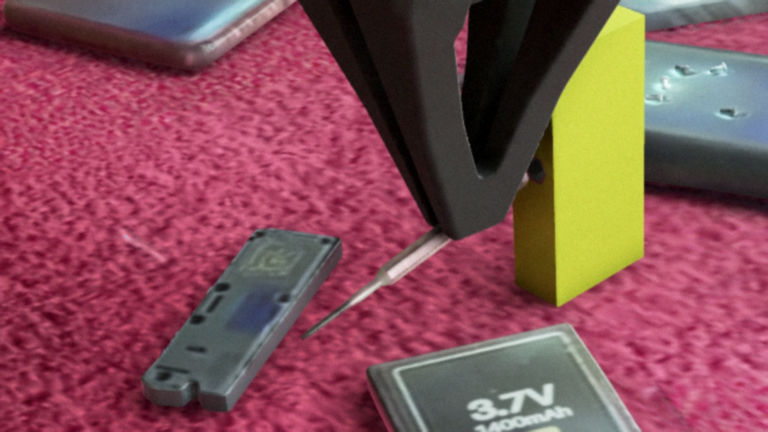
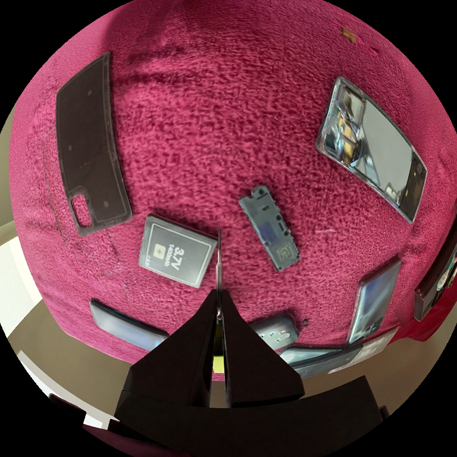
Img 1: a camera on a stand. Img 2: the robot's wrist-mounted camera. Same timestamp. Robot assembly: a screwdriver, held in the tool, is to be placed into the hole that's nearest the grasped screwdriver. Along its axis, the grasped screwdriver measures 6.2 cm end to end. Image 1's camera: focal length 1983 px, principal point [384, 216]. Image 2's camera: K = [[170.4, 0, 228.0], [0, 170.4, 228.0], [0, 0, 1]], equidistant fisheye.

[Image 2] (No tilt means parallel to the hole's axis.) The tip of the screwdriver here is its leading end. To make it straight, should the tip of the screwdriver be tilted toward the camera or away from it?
The tip should be tilted 13.3° away from the camera.

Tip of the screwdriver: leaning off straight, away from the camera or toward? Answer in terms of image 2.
Toward

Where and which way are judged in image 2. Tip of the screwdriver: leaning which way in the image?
Left

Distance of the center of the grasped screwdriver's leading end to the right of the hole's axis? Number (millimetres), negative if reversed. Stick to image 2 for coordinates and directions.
0.1

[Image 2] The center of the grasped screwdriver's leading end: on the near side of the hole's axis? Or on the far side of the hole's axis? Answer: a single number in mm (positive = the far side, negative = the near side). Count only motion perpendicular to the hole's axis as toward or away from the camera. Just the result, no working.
-0.3

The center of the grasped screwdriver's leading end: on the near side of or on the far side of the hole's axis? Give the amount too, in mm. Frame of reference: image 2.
near side, 0.3 mm
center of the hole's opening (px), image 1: [534, 169]
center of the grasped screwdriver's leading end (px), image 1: [523, 173]
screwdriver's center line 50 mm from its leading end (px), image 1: [348, 305]
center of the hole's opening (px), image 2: [219, 321]
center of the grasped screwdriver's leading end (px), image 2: [219, 318]
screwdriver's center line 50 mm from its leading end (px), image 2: [219, 248]
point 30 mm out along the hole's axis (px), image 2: [215, 290]
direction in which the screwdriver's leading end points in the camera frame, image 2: [-0.01, 0.99, 0.10]
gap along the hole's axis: 3.3 mm
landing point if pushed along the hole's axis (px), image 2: [220, 321]
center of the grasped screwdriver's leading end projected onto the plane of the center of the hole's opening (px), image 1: [534, 168]
